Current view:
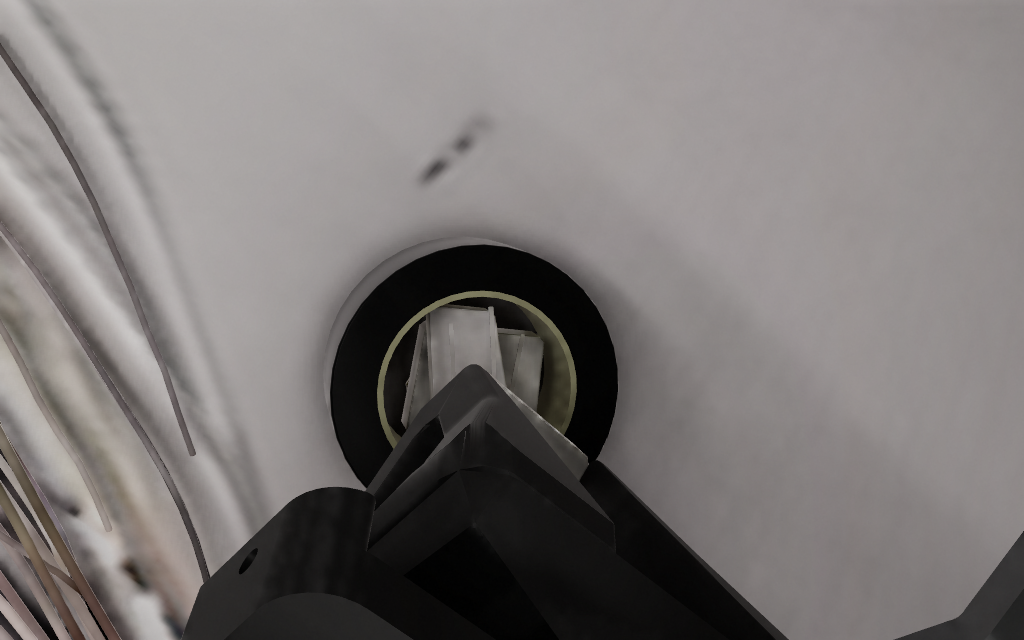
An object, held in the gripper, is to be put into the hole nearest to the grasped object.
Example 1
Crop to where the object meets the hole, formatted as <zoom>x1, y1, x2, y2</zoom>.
<zoom>170, 120, 680, 630</zoom>
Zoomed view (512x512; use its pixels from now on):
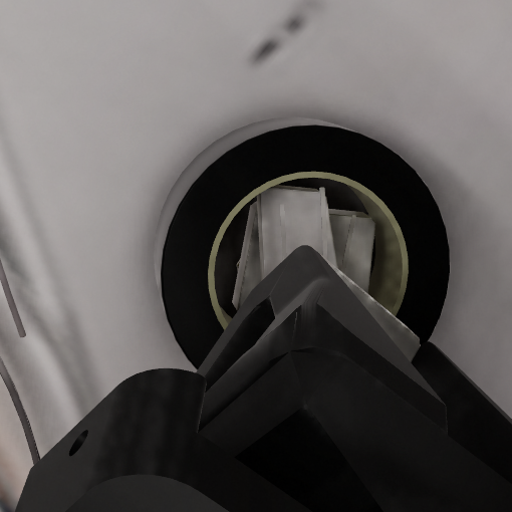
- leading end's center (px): (330, 334)
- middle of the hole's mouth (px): (310, 273)
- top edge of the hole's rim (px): (309, 177)
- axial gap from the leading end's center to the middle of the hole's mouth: 17 mm
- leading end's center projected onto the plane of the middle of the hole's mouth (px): (311, 311)
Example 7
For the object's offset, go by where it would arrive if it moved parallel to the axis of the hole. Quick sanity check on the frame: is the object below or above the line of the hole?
Below
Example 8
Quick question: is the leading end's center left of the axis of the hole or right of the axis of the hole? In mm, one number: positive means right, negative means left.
0
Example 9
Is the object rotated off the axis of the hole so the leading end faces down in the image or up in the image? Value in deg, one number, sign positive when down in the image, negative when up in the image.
-2.5
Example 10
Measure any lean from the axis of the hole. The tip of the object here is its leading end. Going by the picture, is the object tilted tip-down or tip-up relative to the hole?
tip-up
